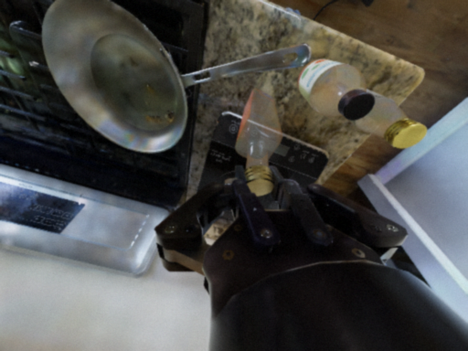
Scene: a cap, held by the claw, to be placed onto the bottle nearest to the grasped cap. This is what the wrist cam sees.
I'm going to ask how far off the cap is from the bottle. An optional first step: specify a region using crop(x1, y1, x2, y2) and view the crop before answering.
crop(220, 120, 320, 220)
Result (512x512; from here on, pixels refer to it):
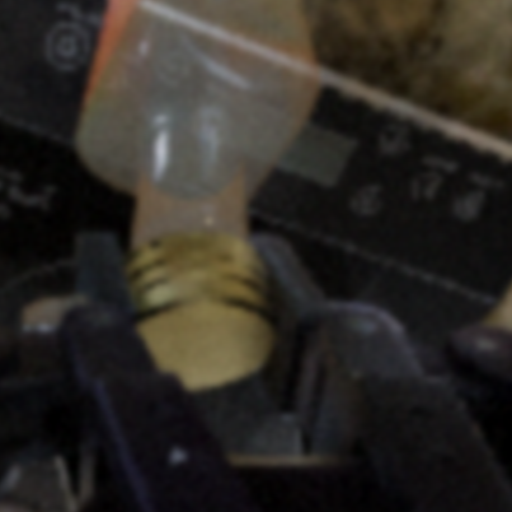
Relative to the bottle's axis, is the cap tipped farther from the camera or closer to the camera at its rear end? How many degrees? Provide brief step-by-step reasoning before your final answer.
If it were straight, the cap would be seen about 40° from end-on
It's seen about 52° from end-on
Its rear end leans 52 - 40 = 12° farther from the camera, so its leading end points closer to the camera
So: 12° farther
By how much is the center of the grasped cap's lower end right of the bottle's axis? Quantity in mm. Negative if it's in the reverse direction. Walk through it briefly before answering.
Leading end at (186, 281), bottle at (188, 268)
Gap along the axis ≈ 6.4 mm
Pushed straight on, it lands at (186, 261)
Its miss has a component of 1.8 px left
Scale that way ≈ 4.88 px/mm
Offset = 1.8 / 4.88 = 0.4 mm
So: -0.4
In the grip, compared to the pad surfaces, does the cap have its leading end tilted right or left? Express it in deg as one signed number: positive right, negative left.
0
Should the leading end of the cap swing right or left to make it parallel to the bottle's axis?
right
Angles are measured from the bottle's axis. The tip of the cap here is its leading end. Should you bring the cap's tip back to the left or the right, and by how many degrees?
The right, 8°
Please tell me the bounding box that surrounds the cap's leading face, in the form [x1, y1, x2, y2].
[109, 229, 264, 325]
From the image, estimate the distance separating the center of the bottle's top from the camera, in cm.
16.6 cm
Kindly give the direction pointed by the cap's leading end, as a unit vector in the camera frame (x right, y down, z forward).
[-0.03, -0.78, 0.62]
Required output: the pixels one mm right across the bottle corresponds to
4.9
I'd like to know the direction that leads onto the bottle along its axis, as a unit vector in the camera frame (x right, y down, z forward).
[0.13, -0.64, 0.75]
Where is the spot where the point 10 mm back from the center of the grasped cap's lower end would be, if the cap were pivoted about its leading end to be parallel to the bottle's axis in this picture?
(185, 314)
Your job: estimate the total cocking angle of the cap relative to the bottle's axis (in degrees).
14
